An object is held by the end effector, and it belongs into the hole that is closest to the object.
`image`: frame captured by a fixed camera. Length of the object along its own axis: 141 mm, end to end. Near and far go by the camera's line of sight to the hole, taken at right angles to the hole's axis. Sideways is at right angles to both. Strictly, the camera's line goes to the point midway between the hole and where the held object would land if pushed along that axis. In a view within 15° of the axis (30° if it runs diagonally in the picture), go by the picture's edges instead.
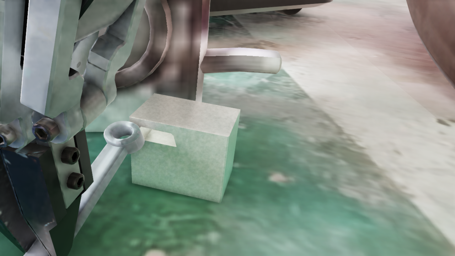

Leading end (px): (131, 125)
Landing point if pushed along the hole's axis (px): (133, 123)
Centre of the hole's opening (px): (158, 136)
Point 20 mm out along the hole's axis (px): (142, 155)

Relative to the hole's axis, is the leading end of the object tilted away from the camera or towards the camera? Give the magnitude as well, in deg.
10° towards

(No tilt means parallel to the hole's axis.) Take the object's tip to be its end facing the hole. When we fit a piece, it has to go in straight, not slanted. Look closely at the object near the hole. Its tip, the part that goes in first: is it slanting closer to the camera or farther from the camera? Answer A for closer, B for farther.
A

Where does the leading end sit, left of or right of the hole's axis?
Left
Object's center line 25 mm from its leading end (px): (108, 157)
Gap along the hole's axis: 2 mm
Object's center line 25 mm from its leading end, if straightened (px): (107, 148)
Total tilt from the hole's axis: 13°
